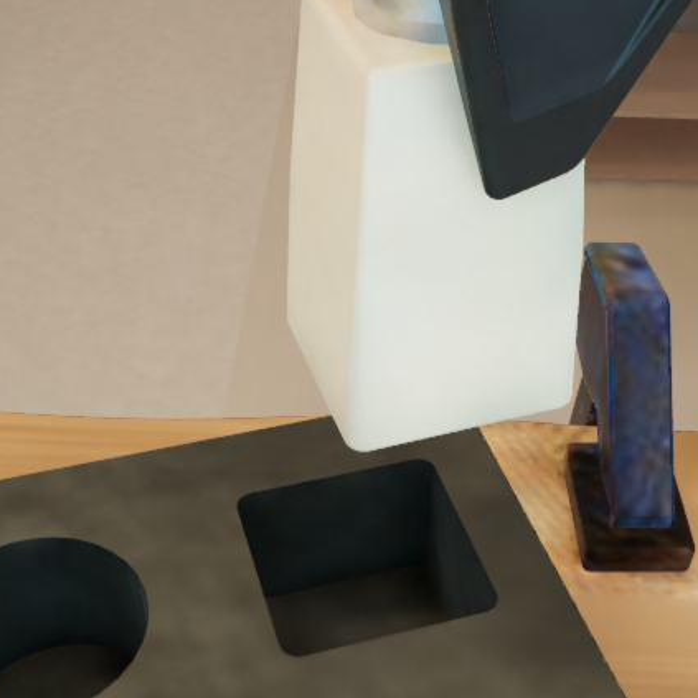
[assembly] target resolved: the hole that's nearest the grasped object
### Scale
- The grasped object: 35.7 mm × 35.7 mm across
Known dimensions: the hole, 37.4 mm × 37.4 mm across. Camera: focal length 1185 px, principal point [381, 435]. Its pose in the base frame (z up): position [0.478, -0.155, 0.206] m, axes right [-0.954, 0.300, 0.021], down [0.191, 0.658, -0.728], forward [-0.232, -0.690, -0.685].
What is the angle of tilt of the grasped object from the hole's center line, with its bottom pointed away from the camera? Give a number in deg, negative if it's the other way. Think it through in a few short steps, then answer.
If it were straight, the grasped object would be seen about 50° from end-on
It's seen about 52° from end-on
Its rear end leans 52 - 50 = 2° farther from the camera, so its bottom points closer to the camera
Answer: -2
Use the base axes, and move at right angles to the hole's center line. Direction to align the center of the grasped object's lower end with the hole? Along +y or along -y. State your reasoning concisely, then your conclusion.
Move right ≈ -8.8 mm, along [-0.94, 0.33, 0.00]
Move farther from the camera ≈ -7.7 mm, along [-0.33, -0.94, 0.00]
y: -8.8 × 0.33 + -7.7 × -0.94 = 4.3 mm
Answer: +y
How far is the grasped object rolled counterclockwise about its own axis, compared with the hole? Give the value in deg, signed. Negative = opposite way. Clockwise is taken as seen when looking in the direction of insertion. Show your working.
Across its bottom, its midline runs from [314, 383] to [528, 338]
Matched to the hole, that would run from [313, 381] to [529, 340]
So it's rolled about 2° counterclockwise
Answer: 2
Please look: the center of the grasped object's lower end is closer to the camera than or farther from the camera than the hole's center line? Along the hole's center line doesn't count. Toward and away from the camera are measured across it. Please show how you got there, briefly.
Bottom at [423, 360], hole at [362, 549]
Gap along the axis ≈ 36.6 mm
Pushed straight in, it lands at [414, 519]
Its miss has a component of 32.6 px farther from the camera
Scale that way ≈ 4.26 px/mm
Offset = 32.6 / 4.26 = 7.7 mm
Answer: farther
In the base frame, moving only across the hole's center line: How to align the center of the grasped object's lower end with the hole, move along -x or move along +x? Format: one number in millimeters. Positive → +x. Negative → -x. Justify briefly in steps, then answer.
Move right ≈ -8.8 mm, along [-0.94, 0.33, 0.00]
Move farther from the camera ≈ -7.7 mm, along [-0.33, -0.94, 0.00]
x: -8.8 × -0.94 + -7.7 × -0.33 = 10.8 mm
Answer: 10.8
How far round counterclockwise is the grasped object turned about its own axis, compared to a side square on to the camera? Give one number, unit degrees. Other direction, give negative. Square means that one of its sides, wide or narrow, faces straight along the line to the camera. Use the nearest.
22
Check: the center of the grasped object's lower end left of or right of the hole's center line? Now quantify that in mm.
8.8 mm right
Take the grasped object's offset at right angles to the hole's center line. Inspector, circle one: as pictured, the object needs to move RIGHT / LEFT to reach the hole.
Left
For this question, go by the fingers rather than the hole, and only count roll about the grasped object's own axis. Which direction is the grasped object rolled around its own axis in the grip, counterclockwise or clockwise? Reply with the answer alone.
counterclockwise
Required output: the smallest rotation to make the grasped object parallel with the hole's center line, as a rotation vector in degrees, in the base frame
[-1, 0, 0]
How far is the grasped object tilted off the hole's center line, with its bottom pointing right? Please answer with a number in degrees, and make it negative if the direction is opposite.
1
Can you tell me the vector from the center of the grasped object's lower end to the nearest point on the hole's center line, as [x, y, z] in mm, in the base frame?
[10.9, 4.3, 0.0]
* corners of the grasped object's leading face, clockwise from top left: [282, 316], [485, 277], [577, 407], [350, 459]
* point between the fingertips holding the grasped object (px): [487, 120]
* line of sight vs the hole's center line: 41°
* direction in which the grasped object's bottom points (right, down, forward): [-0.01, 0.74, 0.67]
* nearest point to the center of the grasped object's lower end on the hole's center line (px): [365, 390]
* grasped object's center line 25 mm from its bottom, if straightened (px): [431, 224]
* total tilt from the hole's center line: 1°
